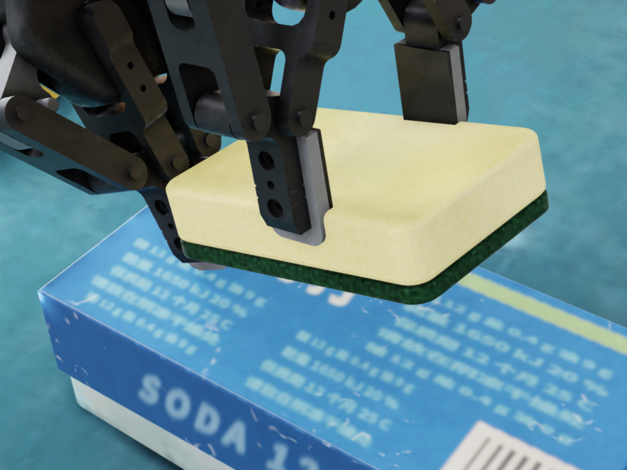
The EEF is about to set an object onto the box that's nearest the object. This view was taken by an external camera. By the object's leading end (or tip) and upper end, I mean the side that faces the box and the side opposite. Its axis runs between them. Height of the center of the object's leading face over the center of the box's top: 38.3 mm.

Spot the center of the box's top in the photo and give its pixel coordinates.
(354, 325)

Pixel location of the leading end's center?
(361, 230)

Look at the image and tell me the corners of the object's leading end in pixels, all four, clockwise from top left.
(174, 256), (311, 169), (559, 203), (424, 310)

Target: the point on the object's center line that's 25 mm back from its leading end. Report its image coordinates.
(345, 163)

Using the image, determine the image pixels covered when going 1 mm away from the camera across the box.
1.9

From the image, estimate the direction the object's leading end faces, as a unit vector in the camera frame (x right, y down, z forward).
[0.22, 0.89, 0.41]

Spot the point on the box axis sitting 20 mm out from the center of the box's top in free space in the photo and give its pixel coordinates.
(351, 282)

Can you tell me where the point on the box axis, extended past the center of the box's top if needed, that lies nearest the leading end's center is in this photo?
(348, 240)

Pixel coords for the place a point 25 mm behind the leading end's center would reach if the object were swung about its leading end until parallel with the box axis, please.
(357, 171)

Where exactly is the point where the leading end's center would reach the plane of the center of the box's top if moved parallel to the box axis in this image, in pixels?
(366, 314)

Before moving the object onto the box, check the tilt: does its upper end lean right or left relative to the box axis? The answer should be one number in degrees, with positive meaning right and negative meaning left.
-8.2

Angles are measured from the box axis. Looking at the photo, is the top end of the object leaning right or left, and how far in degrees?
Left, 8.2°

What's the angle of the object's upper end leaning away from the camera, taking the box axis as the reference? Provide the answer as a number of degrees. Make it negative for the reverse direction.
+14.3

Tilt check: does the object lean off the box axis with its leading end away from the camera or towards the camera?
towards

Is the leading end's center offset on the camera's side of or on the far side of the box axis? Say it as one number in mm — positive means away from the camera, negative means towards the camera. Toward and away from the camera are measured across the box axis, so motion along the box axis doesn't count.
+4.8

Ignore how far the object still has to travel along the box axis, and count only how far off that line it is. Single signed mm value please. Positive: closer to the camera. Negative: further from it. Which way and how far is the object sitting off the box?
-4.8

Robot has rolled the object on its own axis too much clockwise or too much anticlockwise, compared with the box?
clockwise

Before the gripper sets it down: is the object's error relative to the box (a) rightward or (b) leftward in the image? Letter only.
a

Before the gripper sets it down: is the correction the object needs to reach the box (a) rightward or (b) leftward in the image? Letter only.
b
